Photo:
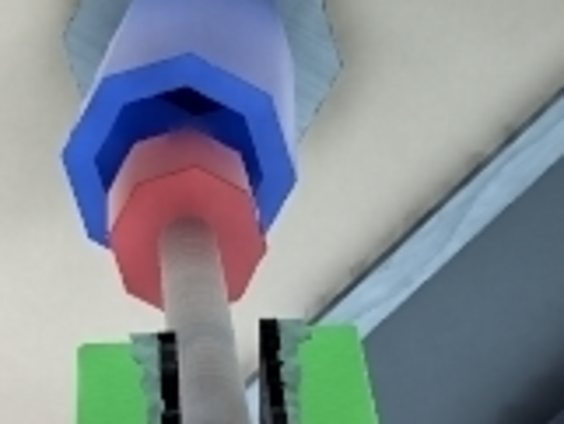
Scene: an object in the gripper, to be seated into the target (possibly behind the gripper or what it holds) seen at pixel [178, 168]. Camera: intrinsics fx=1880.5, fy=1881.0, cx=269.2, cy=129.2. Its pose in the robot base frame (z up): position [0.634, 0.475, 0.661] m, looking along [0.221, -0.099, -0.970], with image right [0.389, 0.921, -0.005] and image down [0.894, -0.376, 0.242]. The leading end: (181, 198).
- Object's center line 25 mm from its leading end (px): (189, 253)
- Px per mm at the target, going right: 7.3
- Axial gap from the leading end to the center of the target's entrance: 10.0 mm
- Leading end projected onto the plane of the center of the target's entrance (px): (185, 178)

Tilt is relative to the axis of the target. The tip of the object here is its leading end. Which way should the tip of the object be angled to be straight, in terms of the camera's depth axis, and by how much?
Toward the camera, 2°

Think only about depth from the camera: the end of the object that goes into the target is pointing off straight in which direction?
Away from the camera

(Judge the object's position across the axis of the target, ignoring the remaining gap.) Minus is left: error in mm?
1.1 mm

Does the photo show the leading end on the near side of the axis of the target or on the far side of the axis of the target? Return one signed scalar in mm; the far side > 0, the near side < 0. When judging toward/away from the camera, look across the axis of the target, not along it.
1.2

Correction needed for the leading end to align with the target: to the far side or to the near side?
Near side

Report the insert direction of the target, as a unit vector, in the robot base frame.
[0.00, 0.00, -1.00]

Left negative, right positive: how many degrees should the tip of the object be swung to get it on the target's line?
5°

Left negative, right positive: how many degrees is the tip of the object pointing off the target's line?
-5°

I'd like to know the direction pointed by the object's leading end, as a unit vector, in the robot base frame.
[-0.02, -0.09, -1.00]
